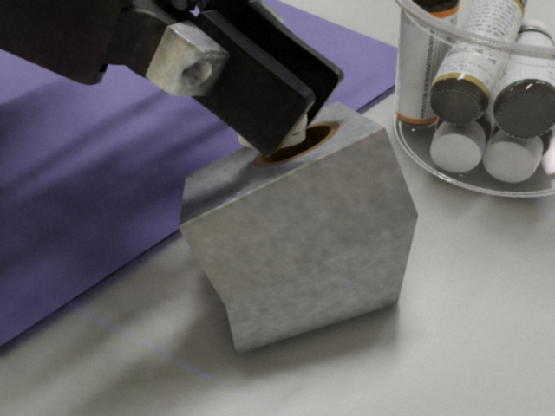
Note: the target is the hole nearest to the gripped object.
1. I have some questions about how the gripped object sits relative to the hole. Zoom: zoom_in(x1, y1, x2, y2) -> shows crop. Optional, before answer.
zoom_in(160, 50, 360, 250)
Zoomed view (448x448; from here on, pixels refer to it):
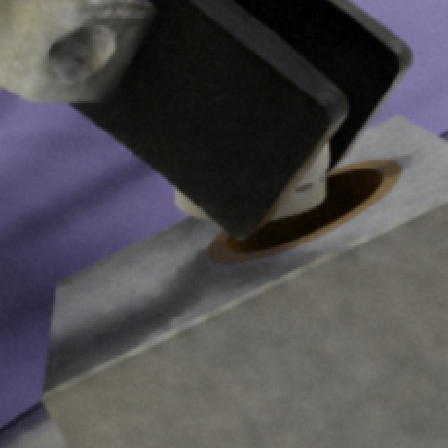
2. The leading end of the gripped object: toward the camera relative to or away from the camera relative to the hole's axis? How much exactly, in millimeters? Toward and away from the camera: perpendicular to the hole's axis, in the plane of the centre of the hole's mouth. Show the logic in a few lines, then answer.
Leading end at [250, 198], hole at [303, 209]
Gap along the axis ≈ 5.5 mm
Pushed straight in, it lands at [267, 233]
Its miss has a component of 6.1 px toward the camera
Scale that way ≈ 1.93 px/mm
Offset = 6.1 / 1.93 = 3.2 mm
Answer: toward, 3.2 mm
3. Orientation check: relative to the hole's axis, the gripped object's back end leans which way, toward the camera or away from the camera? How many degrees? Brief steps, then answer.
If it were straight, the gripped object would be seen about 76° from end-on
It's seen about 73° from end-on
Its back end leans 76 - 73 = 3° toward the camera, so its leading end points away from the camera
Answer: toward, 3°
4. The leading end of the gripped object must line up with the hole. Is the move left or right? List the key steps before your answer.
Leading end at [250, 198], hole at [303, 209]
Gap along the axis ≈ 5.5 mm
Pushed straight in, it lands at [267, 233]
Its miss has a component of 42.4 px left
Scale that way ≈ 7.11 px/mm
Offset = 42.4 / 7.11 = 6.0 mm
Answer: right
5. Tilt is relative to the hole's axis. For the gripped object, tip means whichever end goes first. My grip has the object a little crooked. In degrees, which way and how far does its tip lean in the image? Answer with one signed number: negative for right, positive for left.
21°
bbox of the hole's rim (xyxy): [225, 168, 383, 253]
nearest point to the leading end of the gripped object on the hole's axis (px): [287, 175]
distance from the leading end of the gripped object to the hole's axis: 6.7 mm
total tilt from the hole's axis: 22°
